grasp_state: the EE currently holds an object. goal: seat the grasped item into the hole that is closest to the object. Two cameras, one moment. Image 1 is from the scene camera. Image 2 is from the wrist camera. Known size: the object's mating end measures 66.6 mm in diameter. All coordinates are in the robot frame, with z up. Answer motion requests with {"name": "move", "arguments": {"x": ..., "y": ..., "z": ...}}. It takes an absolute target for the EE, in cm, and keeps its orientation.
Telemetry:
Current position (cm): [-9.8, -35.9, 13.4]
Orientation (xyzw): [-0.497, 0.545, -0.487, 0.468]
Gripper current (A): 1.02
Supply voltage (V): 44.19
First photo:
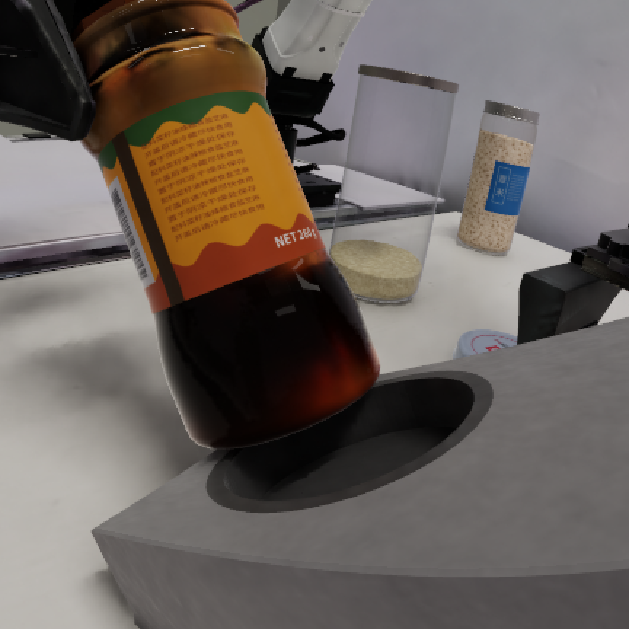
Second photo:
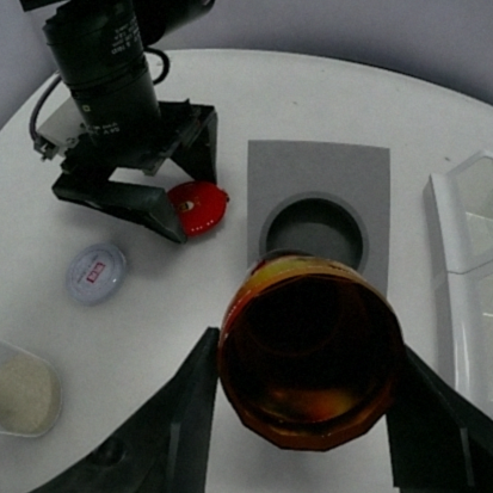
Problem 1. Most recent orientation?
[-0.497, 0.545, -0.487, 0.468]

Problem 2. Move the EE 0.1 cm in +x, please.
{"name": "move", "arguments": {"x": -9.7, "y": -35.9, "z": 13.4}}
